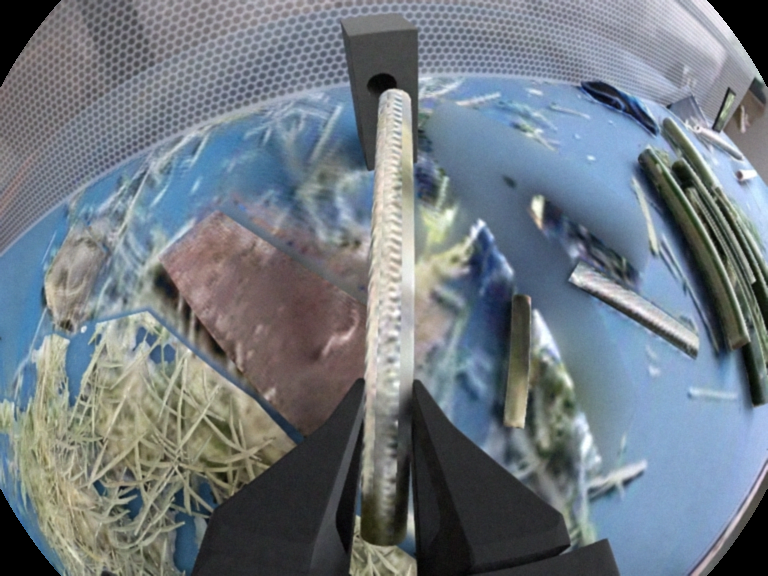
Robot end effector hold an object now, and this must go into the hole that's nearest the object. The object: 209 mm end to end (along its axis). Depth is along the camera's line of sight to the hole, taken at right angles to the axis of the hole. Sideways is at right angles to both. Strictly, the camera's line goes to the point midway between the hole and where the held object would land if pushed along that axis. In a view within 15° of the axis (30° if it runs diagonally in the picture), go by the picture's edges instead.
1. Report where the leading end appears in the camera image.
(395, 100)
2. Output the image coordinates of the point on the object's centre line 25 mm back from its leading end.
(394, 129)
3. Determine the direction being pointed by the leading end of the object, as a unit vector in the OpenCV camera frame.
[0.03, -0.96, 0.28]
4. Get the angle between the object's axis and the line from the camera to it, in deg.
38°
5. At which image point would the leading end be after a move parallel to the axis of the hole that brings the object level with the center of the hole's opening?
(386, 85)
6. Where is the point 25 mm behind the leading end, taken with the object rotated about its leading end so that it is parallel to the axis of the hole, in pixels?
(406, 122)
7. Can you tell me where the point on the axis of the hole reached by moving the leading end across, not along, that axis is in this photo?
(390, 102)
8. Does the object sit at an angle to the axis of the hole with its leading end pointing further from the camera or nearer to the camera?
nearer
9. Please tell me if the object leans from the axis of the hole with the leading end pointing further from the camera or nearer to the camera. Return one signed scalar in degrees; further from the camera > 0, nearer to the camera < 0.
-5
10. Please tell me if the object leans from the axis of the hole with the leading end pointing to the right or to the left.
right
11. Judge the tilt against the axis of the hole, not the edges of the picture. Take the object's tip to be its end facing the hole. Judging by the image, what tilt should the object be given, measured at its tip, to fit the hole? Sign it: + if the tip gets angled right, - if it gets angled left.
-17°
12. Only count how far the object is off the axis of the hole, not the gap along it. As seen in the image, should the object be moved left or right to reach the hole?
Left
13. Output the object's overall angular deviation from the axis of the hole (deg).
17°
